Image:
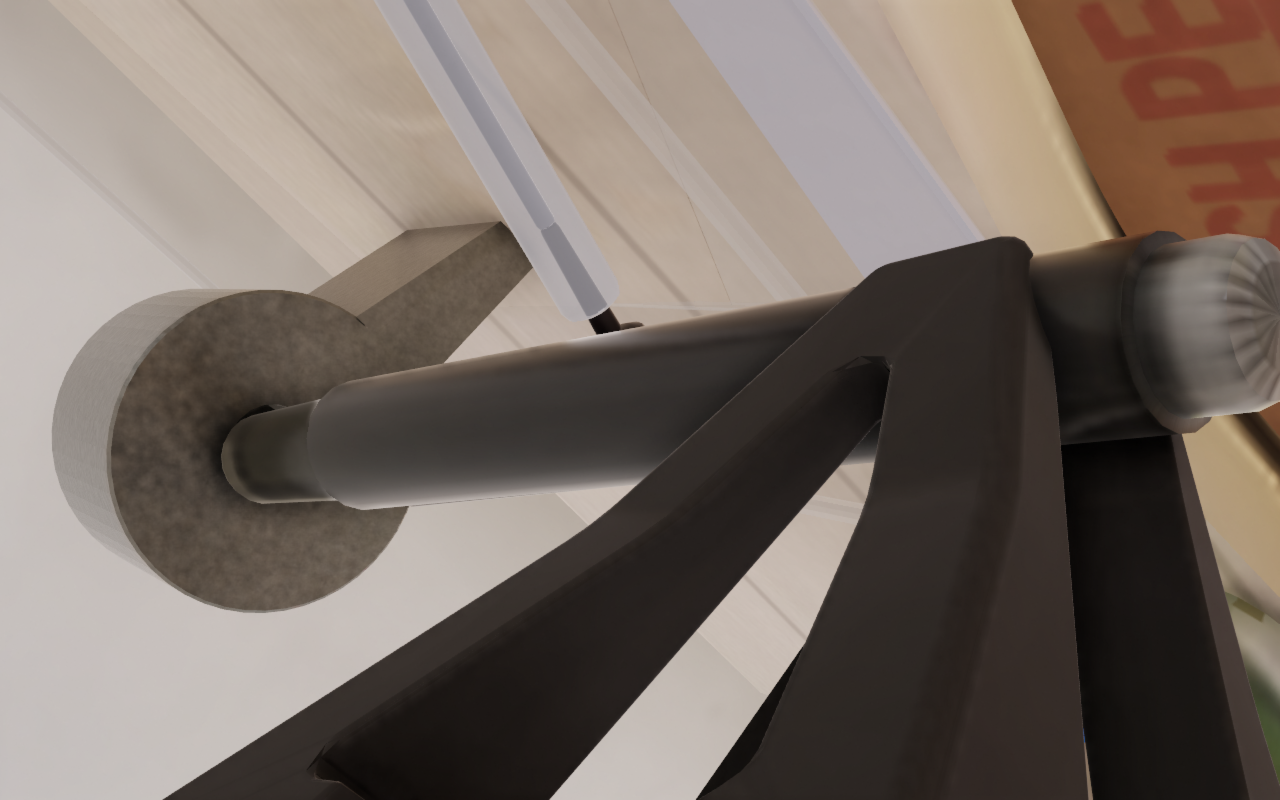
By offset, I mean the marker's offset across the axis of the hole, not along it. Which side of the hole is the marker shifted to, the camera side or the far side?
The camera side, 3 mm.
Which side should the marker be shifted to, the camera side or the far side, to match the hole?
The far side, 3 mm.
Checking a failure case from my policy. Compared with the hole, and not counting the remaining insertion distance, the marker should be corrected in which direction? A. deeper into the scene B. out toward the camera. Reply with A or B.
A
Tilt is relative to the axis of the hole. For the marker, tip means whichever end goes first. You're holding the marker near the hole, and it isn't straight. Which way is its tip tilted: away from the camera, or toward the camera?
toward
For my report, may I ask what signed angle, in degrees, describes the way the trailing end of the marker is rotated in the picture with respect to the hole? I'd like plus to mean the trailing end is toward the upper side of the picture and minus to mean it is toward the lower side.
+10.5°
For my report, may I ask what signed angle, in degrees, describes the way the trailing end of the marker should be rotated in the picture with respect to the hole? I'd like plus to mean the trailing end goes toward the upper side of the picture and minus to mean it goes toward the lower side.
-10.5°
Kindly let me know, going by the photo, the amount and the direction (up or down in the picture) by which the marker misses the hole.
Down, 2 mm
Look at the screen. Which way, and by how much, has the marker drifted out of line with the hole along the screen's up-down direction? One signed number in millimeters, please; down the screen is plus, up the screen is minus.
+2 mm
